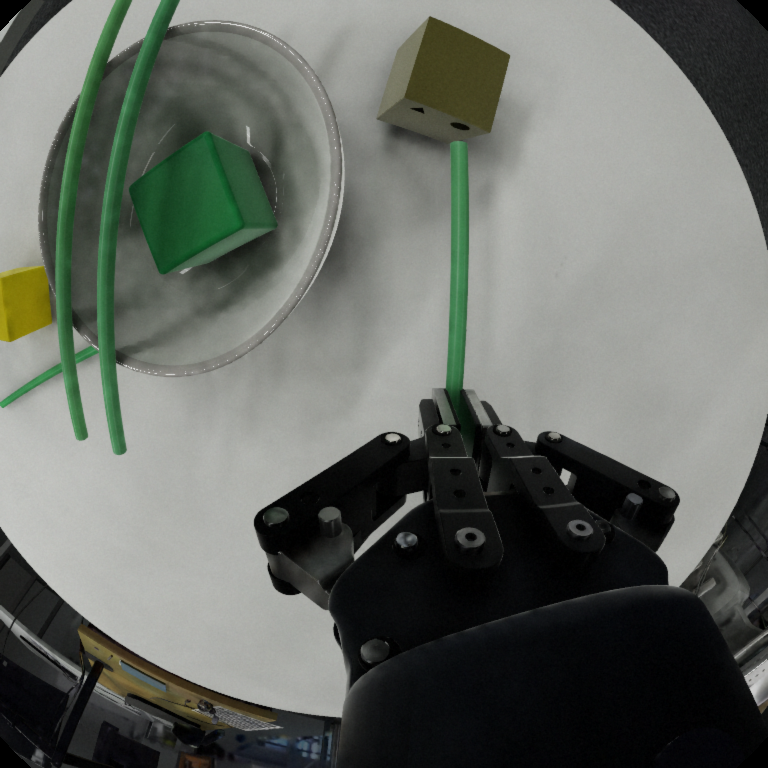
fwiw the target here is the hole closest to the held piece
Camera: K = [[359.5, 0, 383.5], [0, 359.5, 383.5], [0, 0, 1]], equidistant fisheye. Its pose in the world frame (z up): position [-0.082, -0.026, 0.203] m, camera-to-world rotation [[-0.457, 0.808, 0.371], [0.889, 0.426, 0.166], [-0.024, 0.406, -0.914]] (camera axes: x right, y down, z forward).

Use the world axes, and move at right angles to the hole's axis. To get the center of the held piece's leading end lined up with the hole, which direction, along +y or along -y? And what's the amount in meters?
-y, 0.0016 m
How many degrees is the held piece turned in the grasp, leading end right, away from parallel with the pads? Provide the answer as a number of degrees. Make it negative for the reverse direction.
0
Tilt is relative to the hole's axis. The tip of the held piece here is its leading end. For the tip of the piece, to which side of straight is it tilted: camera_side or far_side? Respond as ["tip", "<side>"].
["tip", "far_side"]
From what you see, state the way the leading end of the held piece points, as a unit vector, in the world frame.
[-0.88, -0.44, -0.15]
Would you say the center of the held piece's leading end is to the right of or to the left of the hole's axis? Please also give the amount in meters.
right, 0.0017 m
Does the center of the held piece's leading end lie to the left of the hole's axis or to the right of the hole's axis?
right
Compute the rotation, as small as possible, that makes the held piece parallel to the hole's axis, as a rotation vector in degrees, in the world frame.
[-2, 9, -13]
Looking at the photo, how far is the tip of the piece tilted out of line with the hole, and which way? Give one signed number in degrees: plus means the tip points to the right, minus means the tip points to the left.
-14°
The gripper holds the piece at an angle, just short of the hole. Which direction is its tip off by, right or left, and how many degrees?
Left, 14 degrees
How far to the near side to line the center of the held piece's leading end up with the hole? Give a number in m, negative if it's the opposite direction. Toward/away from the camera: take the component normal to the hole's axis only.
-0.0005
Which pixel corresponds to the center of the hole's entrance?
(460, 126)
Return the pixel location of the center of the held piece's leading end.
(458, 144)
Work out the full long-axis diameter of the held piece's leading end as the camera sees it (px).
18 px
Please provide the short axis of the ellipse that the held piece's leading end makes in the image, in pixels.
7 px
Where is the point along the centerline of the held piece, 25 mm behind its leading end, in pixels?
(459, 194)
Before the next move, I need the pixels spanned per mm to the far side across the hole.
0.7
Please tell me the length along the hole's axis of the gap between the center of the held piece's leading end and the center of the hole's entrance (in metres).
0.0092 m
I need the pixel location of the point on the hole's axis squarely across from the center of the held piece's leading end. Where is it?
(455, 143)
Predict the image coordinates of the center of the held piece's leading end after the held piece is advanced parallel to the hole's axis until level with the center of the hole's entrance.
(463, 127)
